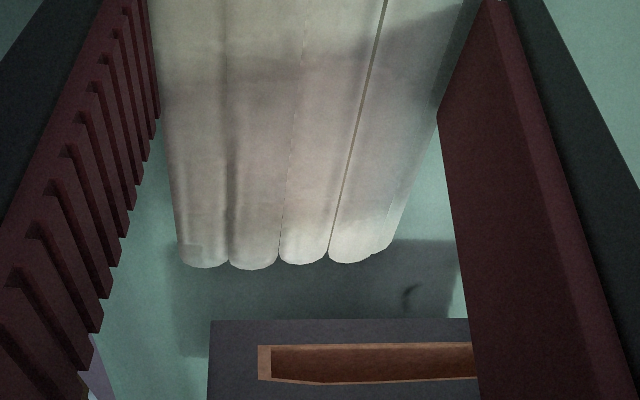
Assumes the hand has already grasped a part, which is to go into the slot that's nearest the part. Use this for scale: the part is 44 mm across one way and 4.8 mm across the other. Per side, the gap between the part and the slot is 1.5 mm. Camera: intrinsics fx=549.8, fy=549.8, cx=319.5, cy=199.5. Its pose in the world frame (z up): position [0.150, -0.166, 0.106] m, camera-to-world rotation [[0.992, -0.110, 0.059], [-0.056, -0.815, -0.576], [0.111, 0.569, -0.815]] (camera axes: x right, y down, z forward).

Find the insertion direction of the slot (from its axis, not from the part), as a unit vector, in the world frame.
[-0.16, -0.96, -0.24]
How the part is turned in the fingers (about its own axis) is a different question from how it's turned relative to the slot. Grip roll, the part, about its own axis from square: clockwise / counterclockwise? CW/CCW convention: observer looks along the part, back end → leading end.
counterclockwise
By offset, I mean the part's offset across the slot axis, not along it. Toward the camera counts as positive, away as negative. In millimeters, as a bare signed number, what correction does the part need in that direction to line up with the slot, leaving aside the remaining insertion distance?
12.9
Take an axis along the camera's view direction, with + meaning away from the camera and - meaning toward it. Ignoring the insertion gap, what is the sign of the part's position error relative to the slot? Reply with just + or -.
+
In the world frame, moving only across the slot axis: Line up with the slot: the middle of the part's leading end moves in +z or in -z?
+z
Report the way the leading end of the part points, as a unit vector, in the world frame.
[-0.14, -0.95, -0.28]
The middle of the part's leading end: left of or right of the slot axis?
left
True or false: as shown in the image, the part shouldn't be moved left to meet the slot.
True
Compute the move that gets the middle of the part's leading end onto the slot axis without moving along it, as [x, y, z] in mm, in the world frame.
[19.1, -8.4, 20.5]
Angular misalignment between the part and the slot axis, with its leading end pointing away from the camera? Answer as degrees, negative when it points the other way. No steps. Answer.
3
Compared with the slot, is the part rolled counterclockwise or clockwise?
counterclockwise
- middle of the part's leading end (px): [285, 259]
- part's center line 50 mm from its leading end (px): [310, 71]
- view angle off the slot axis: 29°
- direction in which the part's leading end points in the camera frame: [-0.12, 0.63, 0.77]
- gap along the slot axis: 6.1 mm
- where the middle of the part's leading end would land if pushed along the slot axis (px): [283, 275]
